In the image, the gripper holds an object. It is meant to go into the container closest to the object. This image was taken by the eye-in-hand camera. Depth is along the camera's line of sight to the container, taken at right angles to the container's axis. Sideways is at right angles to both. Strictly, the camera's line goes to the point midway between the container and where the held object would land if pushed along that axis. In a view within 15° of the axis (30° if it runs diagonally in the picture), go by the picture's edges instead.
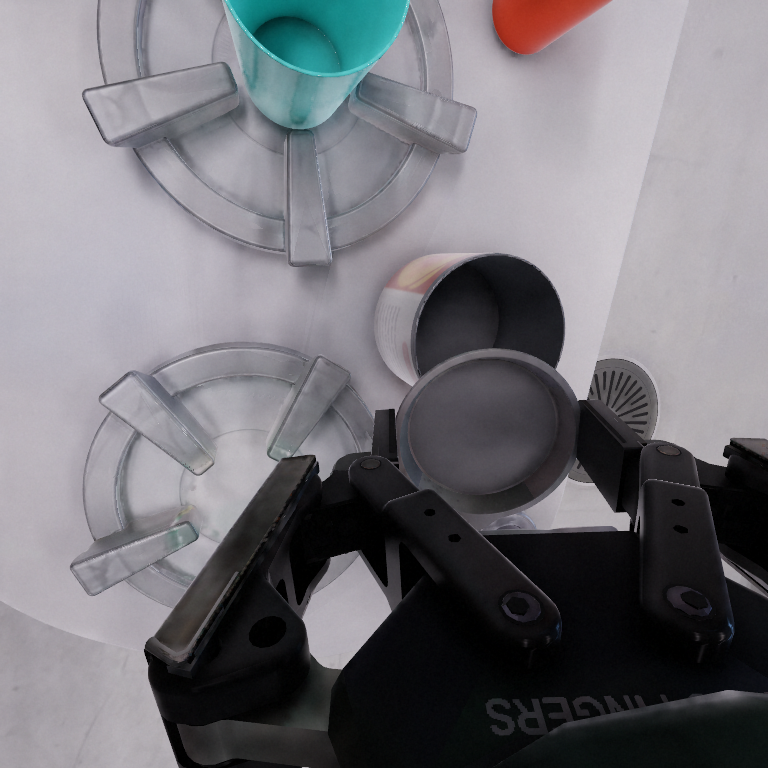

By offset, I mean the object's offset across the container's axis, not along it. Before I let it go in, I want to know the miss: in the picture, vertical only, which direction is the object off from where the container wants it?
Down

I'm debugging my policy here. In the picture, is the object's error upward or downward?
Downward

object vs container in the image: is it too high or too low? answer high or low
low

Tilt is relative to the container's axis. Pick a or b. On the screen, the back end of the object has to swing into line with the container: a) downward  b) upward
b

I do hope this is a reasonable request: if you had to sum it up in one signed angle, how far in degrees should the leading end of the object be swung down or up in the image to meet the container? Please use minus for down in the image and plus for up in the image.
-12°

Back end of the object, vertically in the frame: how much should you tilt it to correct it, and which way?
12°, up

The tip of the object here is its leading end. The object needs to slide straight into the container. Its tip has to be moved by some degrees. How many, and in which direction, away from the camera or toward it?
10 degrees, toward the camera.

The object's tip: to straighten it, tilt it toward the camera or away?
Toward, by 10°.

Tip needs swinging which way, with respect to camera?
Toward the camera.
